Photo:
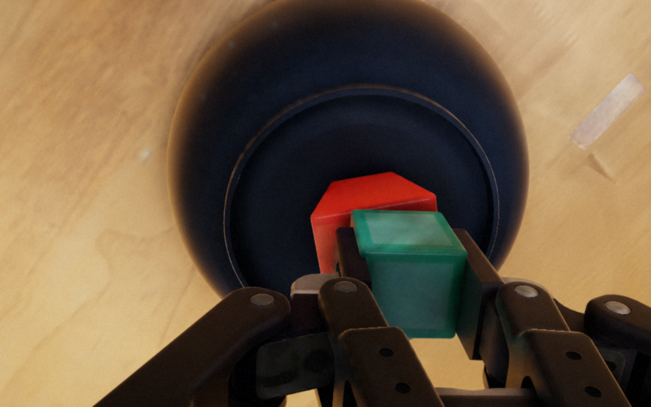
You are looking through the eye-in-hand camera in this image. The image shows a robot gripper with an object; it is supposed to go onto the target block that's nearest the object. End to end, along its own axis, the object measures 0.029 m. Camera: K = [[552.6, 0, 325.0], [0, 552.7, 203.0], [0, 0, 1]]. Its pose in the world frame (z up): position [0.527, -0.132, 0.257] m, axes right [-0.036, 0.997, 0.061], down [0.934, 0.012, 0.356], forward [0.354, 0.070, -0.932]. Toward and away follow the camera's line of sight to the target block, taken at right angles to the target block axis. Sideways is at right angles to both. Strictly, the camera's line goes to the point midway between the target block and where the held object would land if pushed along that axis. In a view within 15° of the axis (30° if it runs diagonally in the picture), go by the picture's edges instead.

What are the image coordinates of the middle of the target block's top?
(380, 259)
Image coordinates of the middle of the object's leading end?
(392, 249)
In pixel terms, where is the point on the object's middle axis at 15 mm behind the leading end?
(401, 271)
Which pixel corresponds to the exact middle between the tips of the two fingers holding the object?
(395, 255)
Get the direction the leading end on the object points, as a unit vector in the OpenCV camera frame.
[-0.05, -0.35, 0.93]
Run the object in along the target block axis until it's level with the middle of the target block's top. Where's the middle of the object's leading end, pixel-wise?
(391, 246)
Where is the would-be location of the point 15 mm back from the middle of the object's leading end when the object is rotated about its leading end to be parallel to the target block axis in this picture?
(401, 271)
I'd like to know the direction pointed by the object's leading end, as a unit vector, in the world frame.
[0.00, 0.01, -1.00]
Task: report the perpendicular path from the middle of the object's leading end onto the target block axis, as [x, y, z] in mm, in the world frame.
[4.7, -3.2, 0.0]
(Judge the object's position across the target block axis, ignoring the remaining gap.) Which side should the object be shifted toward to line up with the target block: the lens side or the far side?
the far side
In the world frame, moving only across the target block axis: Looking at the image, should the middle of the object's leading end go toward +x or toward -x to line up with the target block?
+x
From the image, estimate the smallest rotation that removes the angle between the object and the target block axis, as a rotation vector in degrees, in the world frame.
[-1, 0, 0]
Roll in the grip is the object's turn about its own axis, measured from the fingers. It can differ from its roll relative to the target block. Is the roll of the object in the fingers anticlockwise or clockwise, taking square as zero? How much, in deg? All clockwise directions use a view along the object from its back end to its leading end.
1° anticlockwise
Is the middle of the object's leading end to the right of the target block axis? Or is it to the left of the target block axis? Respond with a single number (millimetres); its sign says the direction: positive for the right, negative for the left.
4.7
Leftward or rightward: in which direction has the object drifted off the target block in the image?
Rightward
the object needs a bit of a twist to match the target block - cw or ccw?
ccw
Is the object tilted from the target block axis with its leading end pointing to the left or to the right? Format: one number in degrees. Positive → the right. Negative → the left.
1
